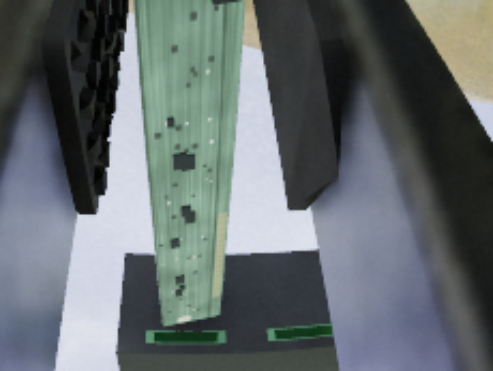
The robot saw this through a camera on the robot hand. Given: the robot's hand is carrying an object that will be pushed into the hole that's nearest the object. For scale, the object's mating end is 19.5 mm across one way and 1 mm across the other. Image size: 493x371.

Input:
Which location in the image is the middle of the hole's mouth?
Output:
[185, 337]
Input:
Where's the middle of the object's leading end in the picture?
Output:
[191, 319]
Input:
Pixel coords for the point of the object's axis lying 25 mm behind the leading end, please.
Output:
[191, 291]
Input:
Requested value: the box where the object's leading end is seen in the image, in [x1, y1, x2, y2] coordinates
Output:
[162, 312, 219, 326]
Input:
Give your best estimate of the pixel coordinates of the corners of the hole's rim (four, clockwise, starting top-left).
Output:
[153, 332], [218, 332], [218, 342], [153, 342]
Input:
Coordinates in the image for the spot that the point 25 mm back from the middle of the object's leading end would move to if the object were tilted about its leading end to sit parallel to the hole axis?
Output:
[192, 282]
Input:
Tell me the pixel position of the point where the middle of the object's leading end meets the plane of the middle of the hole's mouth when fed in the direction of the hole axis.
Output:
[190, 336]
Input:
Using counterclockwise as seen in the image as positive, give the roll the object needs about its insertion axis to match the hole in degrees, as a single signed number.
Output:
-13
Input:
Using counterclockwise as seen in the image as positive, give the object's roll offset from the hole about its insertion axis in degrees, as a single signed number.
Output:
13
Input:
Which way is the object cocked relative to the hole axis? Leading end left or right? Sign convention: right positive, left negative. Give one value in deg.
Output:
+1
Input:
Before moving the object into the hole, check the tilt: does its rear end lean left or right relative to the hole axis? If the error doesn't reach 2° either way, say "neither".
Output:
neither
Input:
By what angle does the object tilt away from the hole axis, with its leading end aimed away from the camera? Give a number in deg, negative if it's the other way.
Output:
+7
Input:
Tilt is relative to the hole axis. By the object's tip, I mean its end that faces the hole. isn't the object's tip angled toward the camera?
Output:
no
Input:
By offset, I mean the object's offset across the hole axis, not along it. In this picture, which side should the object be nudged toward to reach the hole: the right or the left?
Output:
It should be nudged toward the left.
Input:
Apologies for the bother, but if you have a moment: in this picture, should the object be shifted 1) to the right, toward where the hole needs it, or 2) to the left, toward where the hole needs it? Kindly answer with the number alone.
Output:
2
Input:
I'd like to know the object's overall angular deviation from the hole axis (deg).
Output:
8
